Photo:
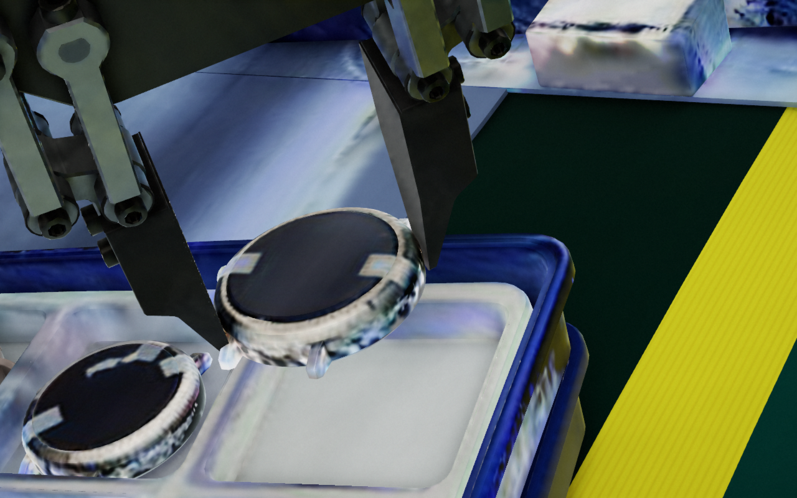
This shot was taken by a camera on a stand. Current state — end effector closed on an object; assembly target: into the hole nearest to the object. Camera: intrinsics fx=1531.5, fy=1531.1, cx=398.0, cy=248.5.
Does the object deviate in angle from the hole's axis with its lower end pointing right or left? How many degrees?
Left, 1 degree
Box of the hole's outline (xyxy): [190, 301, 513, 487]
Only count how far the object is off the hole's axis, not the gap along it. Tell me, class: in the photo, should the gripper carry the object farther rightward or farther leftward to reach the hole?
It should carry it farther leftward.
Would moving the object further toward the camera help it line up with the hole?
No
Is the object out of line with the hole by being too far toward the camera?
Yes
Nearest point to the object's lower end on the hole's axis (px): [322, 303]
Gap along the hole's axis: 25.4 mm
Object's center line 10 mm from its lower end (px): [314, 271]
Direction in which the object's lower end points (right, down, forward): [0.26, 0.79, 0.56]
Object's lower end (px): [328, 307]
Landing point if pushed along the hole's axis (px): [362, 393]
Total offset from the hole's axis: 2.5 mm
